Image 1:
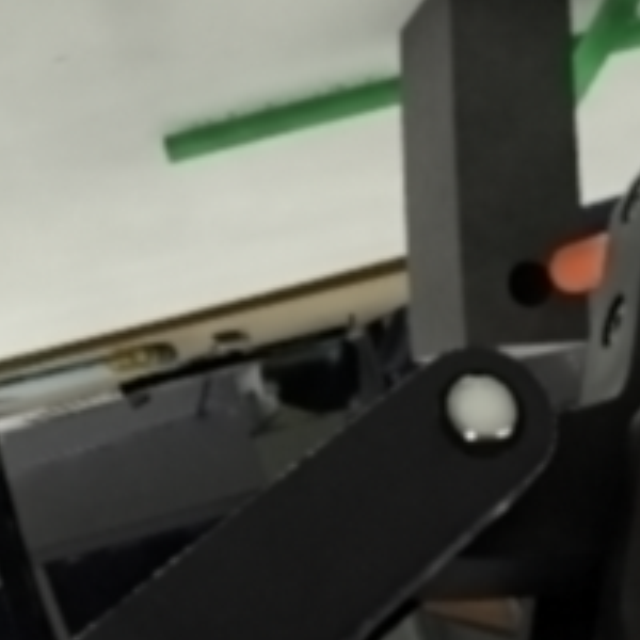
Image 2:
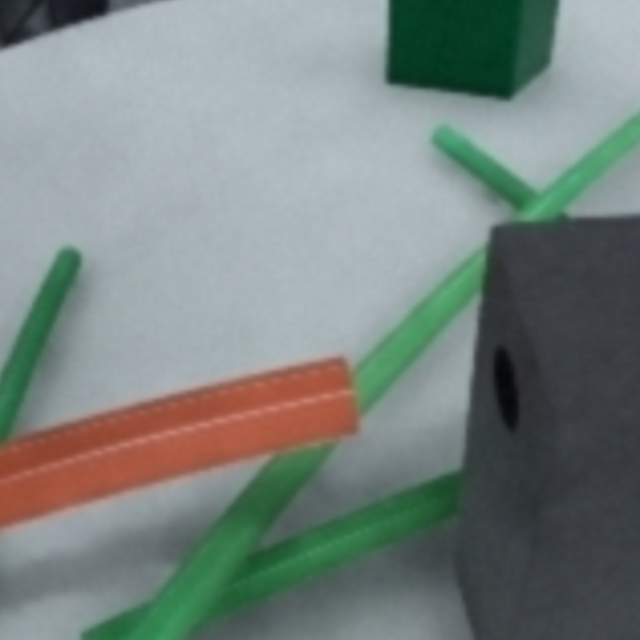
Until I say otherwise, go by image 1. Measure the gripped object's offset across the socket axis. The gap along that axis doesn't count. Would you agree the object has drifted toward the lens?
No
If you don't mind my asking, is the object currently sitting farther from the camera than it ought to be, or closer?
farther
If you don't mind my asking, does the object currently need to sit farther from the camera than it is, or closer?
closer
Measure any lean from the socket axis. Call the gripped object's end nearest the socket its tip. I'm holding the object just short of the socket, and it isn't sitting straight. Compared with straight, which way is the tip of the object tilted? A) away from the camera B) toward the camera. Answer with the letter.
A
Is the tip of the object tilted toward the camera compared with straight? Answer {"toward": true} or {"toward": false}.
{"toward": false}
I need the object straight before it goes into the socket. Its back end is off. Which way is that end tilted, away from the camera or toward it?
Toward the camera.
